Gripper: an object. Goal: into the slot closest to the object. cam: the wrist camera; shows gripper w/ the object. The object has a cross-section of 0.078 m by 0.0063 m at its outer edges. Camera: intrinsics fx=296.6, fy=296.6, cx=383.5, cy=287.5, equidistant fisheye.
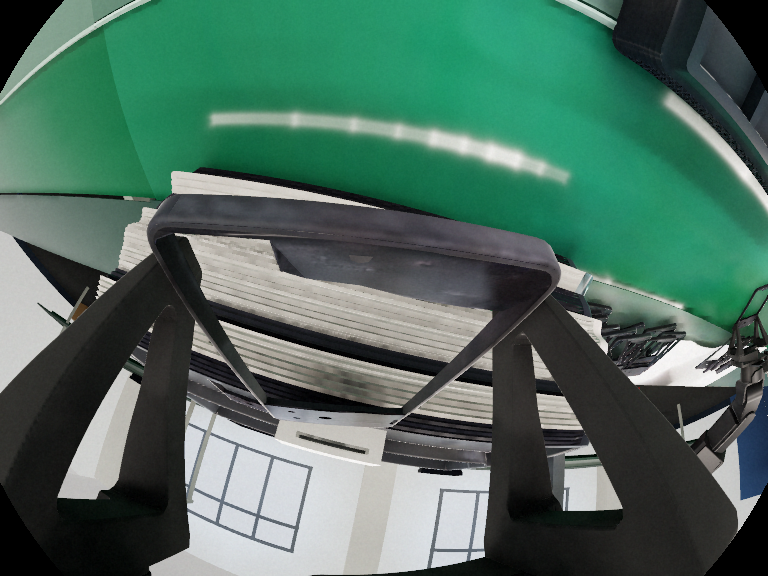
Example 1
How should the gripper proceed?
Twist the object 11° clockwise, as seen from its rear end. Move the object 2 mm right and 5 mm down in the image. Then guide it straight in.
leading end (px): (332, 421)
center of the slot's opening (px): (332, 443)
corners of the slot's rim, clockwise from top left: (296, 430), (369, 448), (368, 455), (295, 436)
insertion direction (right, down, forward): [-0.18, 0.57, 0.80]
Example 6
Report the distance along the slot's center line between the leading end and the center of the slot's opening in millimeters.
Unclear when looking along the axis: about 104 to 137 mm. A look from the side would settle it.
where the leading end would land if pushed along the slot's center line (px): (330, 439)
